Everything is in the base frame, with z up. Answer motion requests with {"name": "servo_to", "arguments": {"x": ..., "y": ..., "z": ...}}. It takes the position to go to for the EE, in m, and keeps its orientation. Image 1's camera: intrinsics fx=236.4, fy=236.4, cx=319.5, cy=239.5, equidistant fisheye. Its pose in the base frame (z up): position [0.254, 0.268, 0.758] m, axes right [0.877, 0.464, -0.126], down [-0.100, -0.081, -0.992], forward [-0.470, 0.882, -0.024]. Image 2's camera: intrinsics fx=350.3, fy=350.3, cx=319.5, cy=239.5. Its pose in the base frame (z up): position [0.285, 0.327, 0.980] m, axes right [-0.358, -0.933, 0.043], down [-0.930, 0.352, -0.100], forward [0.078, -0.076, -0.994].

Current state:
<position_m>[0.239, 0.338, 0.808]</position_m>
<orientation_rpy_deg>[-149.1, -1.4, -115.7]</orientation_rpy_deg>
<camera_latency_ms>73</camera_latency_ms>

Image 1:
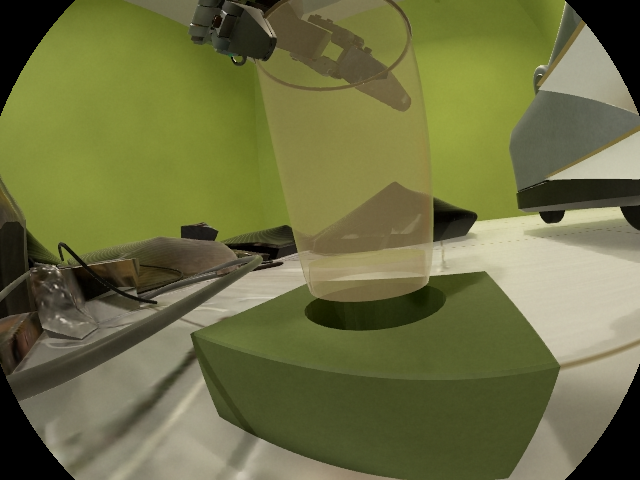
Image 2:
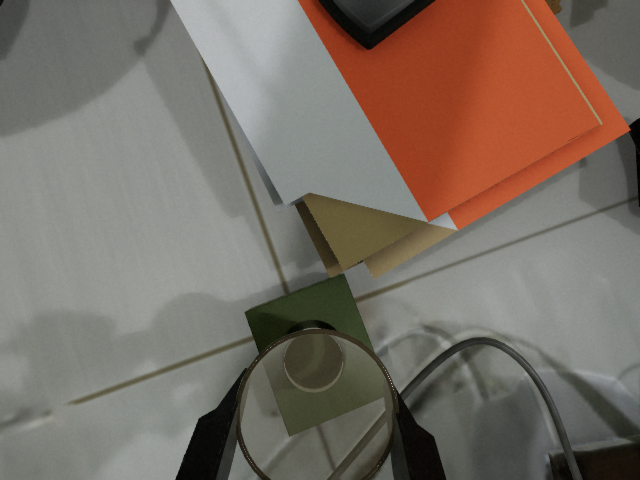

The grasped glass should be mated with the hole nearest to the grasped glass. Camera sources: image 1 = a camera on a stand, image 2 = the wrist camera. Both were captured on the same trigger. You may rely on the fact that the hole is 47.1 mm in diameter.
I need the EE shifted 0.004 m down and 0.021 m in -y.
{"name": "servo_to", "arguments": {"x": 0.239, "y": 0.317, "z": 0.804}}

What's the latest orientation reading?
[-149.1, -1.4, -115.7]

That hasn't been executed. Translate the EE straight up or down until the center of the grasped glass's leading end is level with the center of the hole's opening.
{"name": "servo_to", "arguments": {"x": 0.239, "y": 0.338, "z": 0.802}}
